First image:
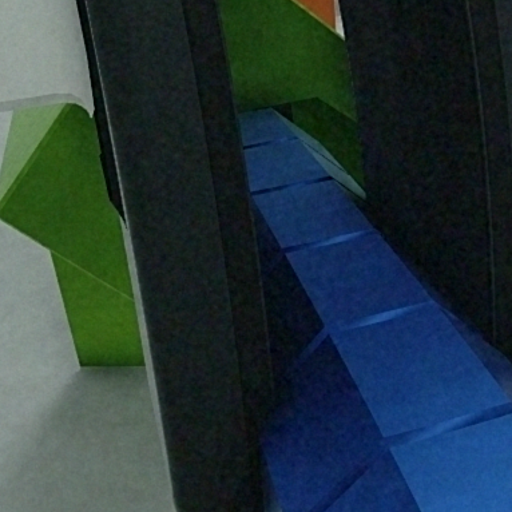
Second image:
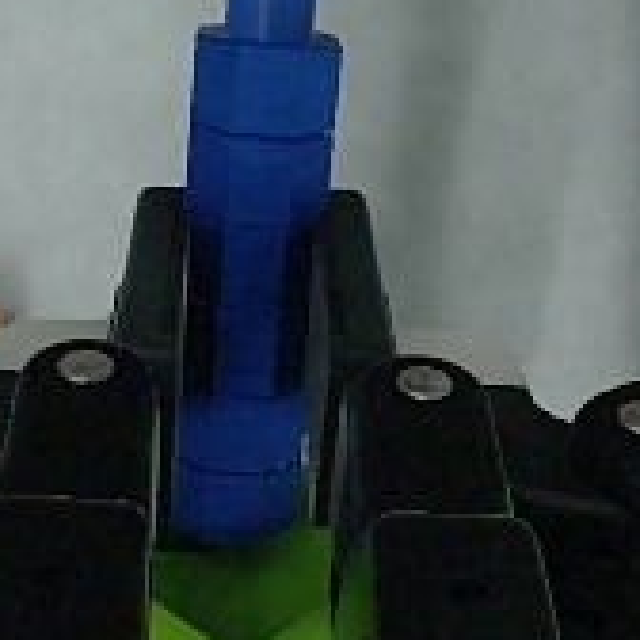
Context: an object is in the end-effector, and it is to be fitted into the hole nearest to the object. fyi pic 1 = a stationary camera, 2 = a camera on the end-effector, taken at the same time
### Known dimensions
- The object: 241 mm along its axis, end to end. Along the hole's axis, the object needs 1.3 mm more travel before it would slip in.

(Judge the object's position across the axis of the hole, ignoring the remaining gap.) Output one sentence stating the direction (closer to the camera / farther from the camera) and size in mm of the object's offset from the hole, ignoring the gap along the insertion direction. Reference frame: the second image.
The object is 1.8 mm closer to the camera.
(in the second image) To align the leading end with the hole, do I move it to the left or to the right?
left
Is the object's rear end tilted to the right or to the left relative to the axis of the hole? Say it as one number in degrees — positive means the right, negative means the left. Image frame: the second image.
+1
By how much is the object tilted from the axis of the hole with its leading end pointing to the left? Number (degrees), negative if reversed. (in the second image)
+1
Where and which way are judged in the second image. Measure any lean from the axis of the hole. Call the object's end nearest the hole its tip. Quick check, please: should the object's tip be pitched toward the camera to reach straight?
No
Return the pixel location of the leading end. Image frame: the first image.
[247, 186]
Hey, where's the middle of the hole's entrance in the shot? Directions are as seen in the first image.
[299, 188]
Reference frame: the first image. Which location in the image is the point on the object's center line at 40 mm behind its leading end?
[381, 427]
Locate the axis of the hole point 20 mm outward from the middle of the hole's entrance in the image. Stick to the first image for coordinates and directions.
[365, 259]
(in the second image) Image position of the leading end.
[228, 512]
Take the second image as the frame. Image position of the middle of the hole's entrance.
[181, 509]
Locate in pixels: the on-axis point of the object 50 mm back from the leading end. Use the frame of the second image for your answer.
[261, 122]
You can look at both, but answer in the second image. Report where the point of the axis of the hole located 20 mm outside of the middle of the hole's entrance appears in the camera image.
[187, 372]
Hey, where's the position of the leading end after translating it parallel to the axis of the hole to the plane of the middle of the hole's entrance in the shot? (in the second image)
[228, 520]
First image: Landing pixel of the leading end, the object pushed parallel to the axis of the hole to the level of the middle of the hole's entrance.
[244, 182]
